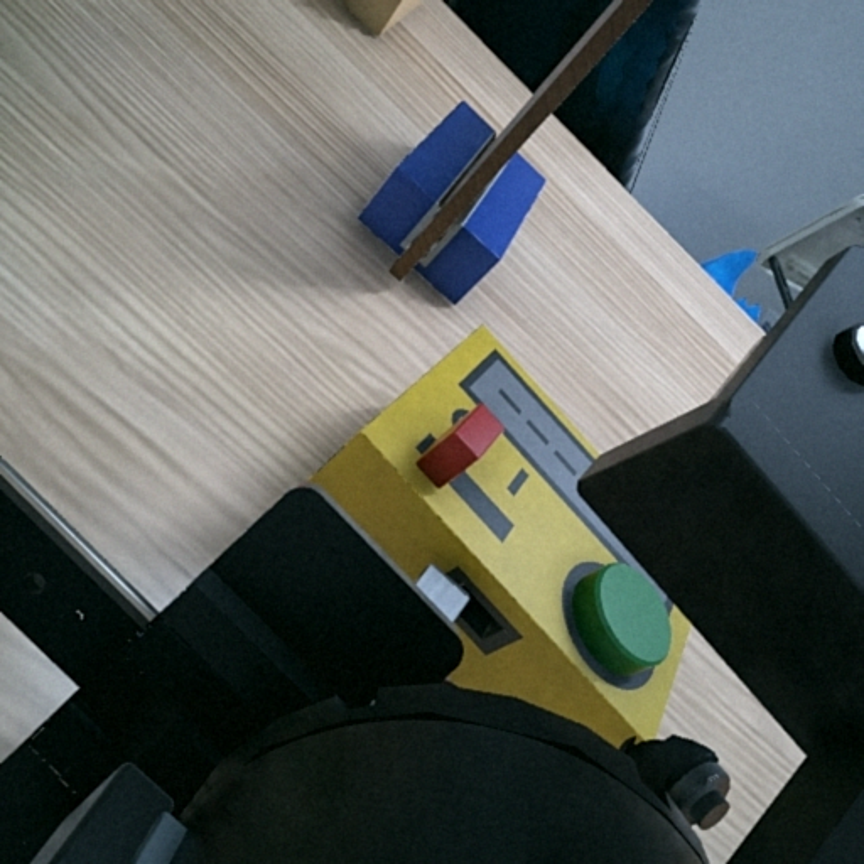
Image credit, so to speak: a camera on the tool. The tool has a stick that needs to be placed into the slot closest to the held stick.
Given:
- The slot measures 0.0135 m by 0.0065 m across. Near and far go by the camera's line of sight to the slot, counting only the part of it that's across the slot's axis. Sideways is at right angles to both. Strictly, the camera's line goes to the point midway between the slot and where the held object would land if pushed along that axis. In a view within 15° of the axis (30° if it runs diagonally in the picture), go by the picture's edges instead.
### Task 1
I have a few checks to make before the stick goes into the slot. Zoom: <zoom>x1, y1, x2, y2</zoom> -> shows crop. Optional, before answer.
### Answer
<zoom>350, 480, 550, 680</zoom>
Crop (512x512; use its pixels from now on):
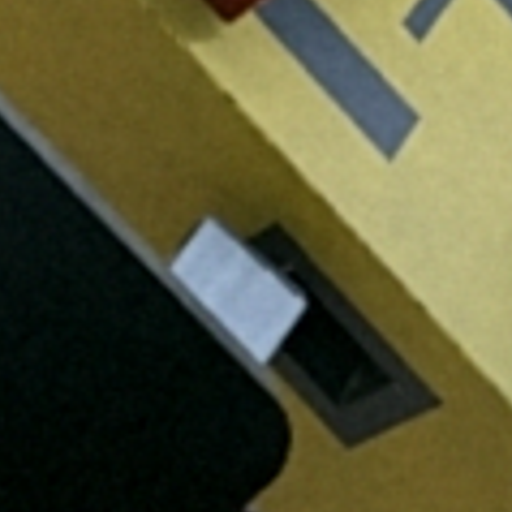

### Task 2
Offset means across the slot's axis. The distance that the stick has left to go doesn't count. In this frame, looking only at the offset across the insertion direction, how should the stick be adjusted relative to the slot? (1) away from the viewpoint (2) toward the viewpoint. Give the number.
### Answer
1

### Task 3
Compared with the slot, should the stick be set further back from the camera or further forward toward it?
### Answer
Further back

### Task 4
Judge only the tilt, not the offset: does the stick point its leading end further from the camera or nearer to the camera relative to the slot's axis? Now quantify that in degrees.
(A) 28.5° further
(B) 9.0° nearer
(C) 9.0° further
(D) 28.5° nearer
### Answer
B

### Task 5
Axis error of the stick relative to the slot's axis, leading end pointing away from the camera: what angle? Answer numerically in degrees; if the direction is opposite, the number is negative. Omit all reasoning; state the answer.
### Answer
-9.0

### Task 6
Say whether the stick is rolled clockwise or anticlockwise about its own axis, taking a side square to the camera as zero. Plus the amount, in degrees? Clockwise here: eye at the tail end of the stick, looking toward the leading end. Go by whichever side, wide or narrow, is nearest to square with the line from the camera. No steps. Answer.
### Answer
clockwise, 7.0°

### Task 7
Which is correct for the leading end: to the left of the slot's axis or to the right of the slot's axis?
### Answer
left

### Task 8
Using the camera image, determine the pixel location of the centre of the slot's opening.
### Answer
(313, 338)

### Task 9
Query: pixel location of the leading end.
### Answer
(251, 260)

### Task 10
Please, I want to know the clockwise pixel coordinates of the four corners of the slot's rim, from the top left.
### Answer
(239, 297), (286, 269), (388, 380), (338, 405)

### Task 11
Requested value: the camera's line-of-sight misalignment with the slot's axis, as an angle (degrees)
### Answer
49.3°

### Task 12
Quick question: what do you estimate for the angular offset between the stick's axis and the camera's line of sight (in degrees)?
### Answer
57.5°

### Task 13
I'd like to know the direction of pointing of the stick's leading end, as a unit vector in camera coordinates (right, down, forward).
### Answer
[0.52, -0.56, 0.65]

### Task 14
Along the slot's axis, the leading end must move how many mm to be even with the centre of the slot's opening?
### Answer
3.2 mm

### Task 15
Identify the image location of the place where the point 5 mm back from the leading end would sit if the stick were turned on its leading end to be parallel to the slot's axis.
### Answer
(227, 293)

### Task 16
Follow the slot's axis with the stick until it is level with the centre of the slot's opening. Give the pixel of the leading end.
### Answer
(266, 240)
